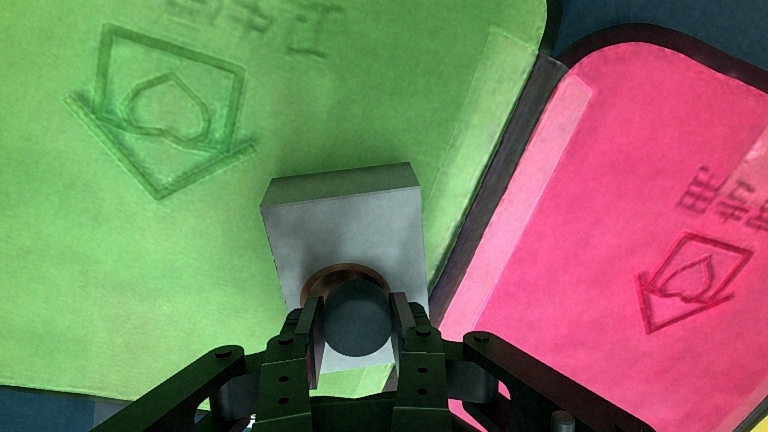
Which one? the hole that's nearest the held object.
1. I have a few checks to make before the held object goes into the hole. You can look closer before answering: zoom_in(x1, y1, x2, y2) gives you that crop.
zoom_in(280, 200, 440, 360)
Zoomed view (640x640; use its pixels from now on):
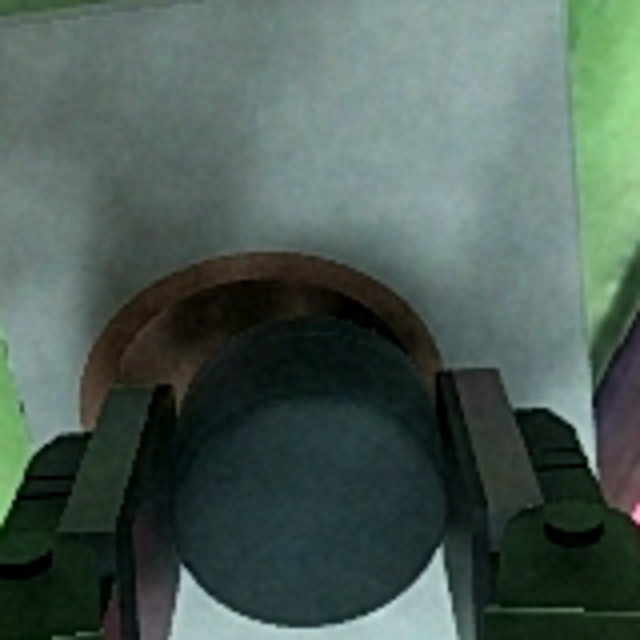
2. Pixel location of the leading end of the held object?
[306, 426]
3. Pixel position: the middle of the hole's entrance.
[264, 405]
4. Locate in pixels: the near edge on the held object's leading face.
[303, 311]
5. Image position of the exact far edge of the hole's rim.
[269, 522]
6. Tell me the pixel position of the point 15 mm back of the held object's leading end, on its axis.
[310, 504]
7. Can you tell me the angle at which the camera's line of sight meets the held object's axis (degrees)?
32°
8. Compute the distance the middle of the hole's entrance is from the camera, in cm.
19.0 cm
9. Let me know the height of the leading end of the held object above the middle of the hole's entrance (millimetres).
4 mm
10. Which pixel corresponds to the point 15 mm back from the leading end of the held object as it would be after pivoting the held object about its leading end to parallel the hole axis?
[311, 518]
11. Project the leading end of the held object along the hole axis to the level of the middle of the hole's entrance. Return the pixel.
[305, 406]
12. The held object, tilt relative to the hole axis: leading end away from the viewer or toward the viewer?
Away
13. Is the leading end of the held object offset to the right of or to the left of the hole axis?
Right
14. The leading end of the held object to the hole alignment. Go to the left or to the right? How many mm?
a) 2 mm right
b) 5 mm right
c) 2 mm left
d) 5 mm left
d
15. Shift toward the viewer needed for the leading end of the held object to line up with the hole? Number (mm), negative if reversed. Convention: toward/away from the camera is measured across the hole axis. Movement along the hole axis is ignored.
1
